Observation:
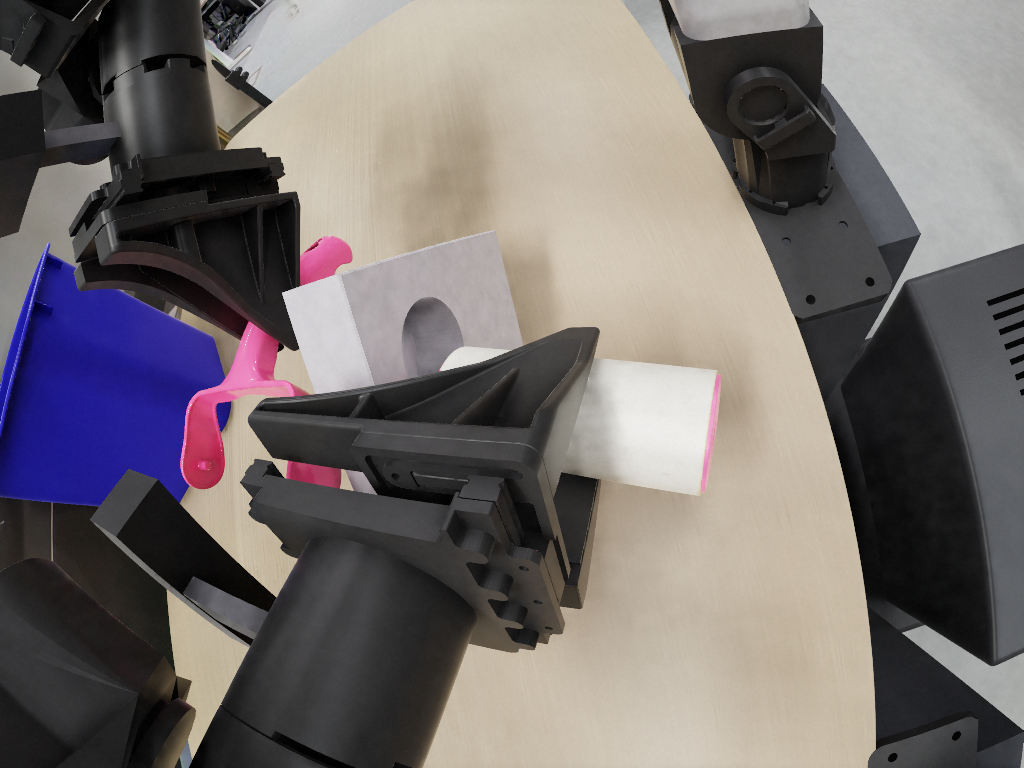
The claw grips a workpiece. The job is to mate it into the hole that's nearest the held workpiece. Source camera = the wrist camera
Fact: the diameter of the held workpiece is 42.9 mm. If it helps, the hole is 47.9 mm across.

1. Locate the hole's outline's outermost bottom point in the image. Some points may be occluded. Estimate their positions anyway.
(441, 403)
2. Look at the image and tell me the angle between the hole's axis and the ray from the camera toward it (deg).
55°
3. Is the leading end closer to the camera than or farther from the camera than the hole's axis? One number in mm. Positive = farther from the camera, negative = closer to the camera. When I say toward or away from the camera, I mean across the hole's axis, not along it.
-9.0
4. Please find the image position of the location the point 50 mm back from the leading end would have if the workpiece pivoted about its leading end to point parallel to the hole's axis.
(575, 390)
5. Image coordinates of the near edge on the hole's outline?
(402, 351)
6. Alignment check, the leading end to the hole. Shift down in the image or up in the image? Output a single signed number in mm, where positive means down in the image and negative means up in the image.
-21.6
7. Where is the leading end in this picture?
(459, 398)
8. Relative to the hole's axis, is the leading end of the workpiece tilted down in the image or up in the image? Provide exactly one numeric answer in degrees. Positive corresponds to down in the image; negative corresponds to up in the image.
-10
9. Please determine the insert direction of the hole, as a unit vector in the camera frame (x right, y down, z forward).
[-0.89, 0.07, 0.45]
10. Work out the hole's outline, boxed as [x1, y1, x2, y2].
[401, 296, 465, 404]
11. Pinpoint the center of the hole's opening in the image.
(436, 350)
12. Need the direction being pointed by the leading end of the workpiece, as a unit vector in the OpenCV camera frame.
[-0.89, -0.11, 0.44]
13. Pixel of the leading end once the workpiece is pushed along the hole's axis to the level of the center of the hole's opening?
(429, 400)
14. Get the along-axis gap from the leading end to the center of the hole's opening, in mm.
15.8 mm
